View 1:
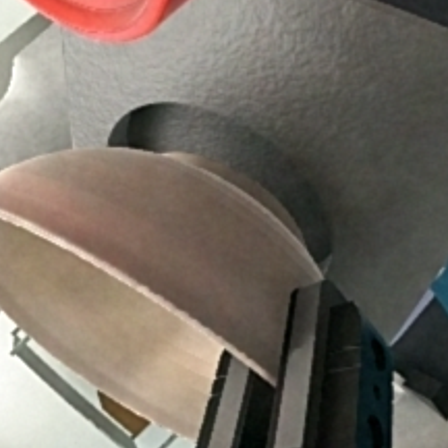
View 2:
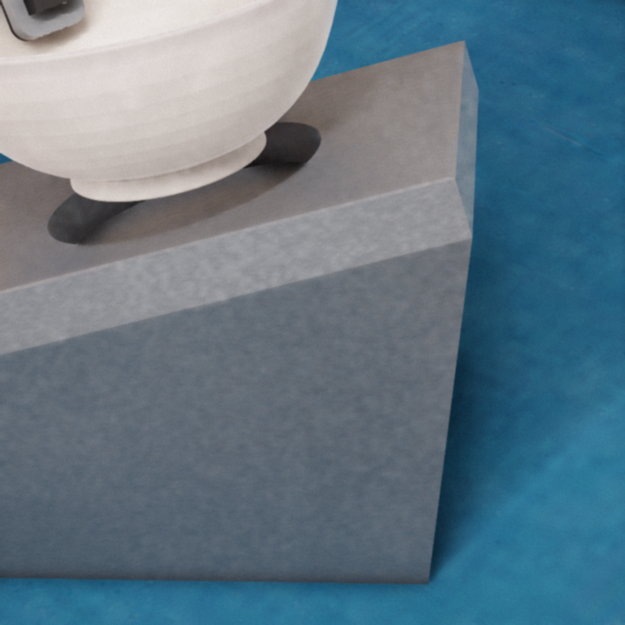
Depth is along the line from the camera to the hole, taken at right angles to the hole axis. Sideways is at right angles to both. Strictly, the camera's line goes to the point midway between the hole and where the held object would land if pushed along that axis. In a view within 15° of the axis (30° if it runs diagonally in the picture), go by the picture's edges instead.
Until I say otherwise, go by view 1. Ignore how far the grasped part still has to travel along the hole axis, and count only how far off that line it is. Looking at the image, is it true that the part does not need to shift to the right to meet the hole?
Yes
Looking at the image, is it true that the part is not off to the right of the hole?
No
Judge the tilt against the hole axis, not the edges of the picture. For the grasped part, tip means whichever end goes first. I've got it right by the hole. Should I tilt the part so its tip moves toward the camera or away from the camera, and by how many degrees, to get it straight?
Tip away from the camera, 6°
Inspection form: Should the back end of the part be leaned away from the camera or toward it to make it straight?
The back end should be leaned 6° toward the camera.
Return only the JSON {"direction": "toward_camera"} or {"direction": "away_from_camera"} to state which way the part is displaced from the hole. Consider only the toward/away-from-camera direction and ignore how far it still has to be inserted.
{"direction": "toward_camera"}
